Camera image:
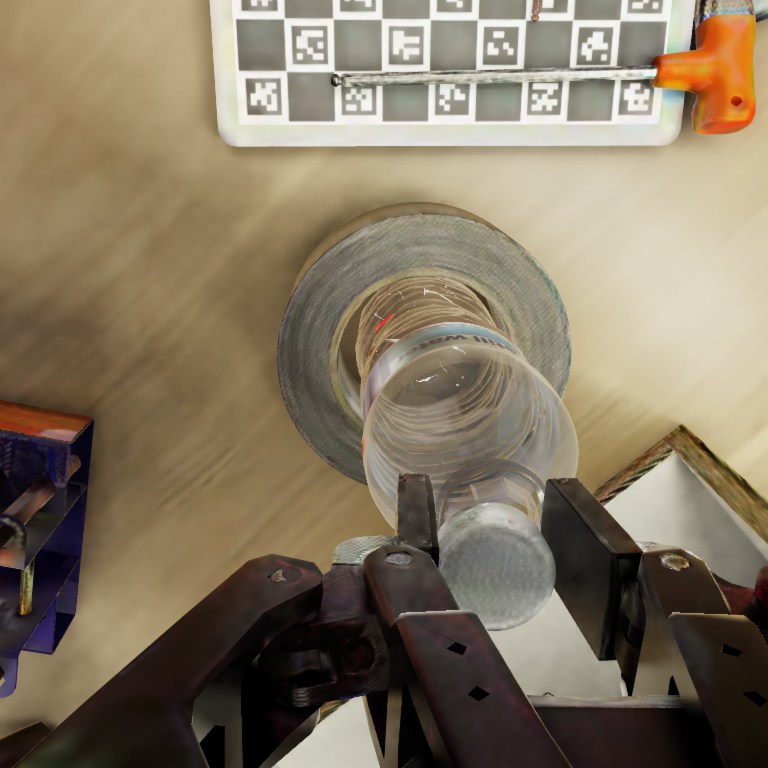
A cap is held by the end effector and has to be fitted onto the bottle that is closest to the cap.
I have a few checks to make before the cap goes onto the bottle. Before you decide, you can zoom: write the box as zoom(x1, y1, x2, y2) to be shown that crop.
zoom(410, 430, 610, 630)
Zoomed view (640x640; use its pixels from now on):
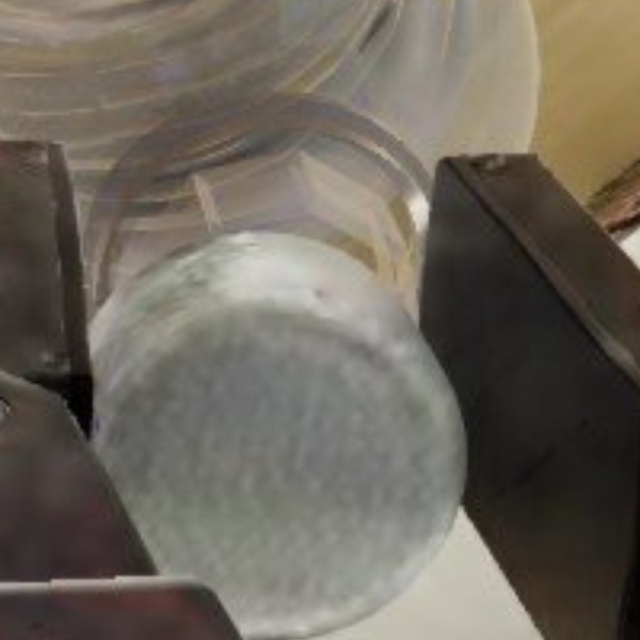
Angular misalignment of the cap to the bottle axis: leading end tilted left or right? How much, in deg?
left, 2 deg
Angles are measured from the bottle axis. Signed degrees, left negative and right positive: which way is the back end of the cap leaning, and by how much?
+2°
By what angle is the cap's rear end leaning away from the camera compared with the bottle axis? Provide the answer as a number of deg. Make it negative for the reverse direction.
-1
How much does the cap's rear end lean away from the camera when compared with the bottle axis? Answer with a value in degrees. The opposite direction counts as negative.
-1
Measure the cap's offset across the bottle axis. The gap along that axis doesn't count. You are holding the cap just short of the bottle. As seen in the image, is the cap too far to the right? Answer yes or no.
No
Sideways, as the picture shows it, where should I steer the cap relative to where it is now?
Further right
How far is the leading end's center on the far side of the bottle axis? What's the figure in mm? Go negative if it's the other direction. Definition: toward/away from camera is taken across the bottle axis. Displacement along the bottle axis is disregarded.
-2.3
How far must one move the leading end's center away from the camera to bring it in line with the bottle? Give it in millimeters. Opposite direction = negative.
+2.3
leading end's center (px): (248, 403)
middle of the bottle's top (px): (283, 323)
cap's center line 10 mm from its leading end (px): (277, 480)
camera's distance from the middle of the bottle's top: 18.4 cm
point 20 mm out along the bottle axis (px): (337, 475)
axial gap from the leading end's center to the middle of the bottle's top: 12.1 mm
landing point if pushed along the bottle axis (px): (221, 315)
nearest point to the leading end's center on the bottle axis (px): (314, 411)
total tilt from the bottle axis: 2 deg
